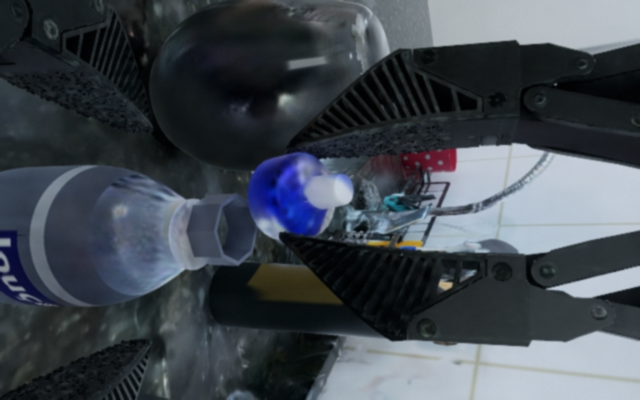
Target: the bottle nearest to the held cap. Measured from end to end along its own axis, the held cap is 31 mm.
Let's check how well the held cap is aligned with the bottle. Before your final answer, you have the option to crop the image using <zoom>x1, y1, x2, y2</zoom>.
<zoom>200, 110, 440, 350</zoom>
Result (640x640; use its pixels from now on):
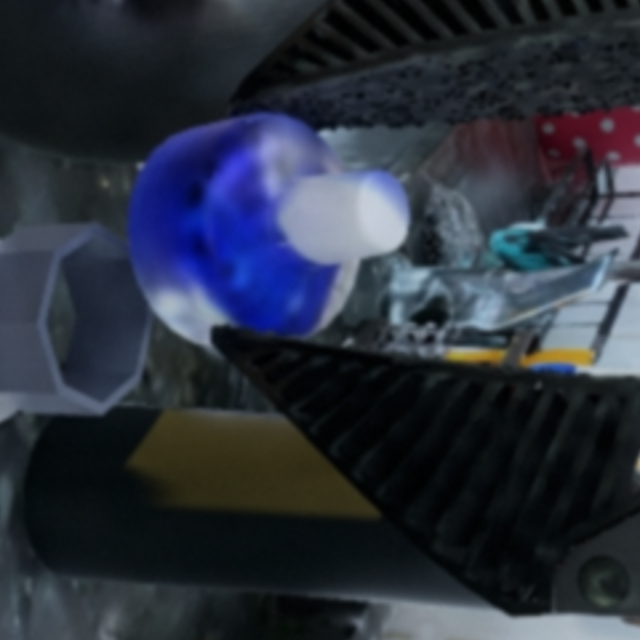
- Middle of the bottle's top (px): (99, 318)
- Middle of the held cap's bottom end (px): (210, 237)
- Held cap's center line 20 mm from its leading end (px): (318, 220)
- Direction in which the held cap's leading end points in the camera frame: [-0.74, 0.10, 0.66]
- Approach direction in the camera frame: [-0.89, 0.04, 0.45]
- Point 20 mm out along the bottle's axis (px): (233, 316)
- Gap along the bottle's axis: 8.0 mm
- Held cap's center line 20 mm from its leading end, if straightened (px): (342, 231)

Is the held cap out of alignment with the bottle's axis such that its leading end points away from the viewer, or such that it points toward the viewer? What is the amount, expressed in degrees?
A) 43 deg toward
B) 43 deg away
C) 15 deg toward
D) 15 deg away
D

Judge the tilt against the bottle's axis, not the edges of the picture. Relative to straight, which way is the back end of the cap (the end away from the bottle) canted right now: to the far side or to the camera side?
Camera side

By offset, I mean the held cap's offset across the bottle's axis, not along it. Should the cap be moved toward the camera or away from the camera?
toward the camera

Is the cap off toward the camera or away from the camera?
away from the camera
